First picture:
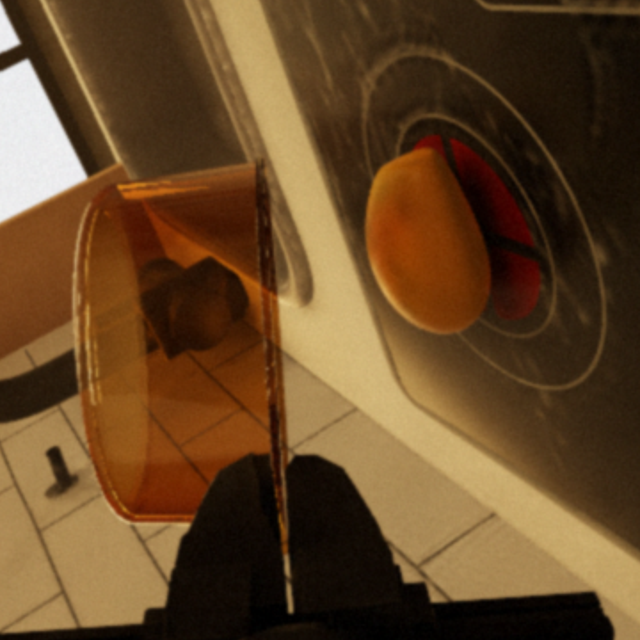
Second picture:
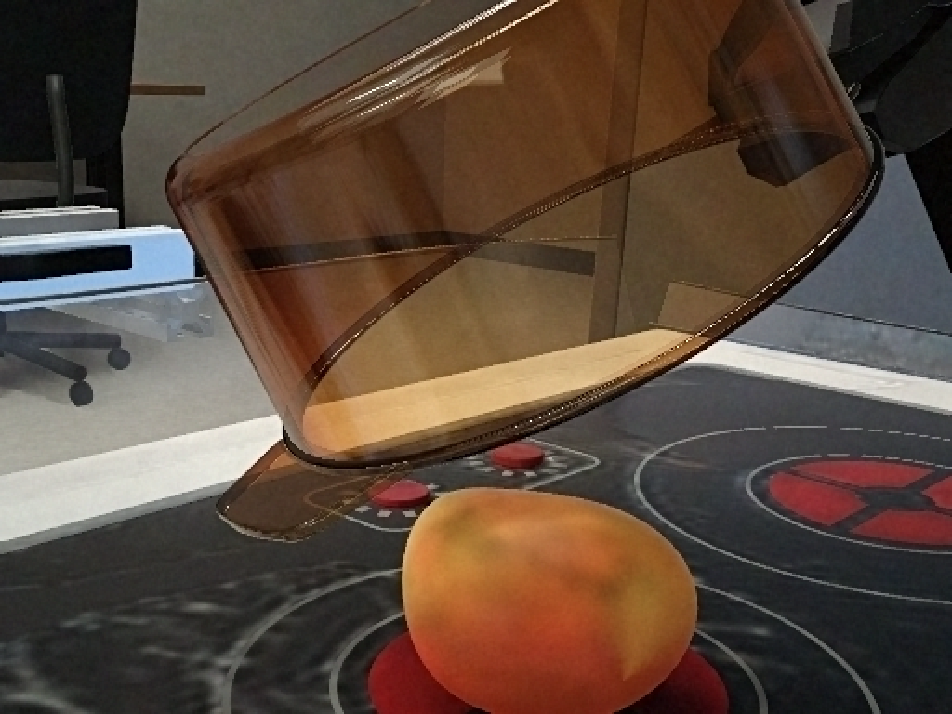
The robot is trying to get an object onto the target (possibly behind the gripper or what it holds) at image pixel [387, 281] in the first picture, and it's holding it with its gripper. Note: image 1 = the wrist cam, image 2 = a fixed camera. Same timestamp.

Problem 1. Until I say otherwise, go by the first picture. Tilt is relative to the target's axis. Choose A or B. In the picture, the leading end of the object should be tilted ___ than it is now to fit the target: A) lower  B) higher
B

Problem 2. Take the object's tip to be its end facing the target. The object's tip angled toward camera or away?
toward

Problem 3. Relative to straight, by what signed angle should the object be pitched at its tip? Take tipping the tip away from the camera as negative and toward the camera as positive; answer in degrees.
-15°

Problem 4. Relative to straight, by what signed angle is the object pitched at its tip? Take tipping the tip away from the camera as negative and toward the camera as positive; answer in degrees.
+15°
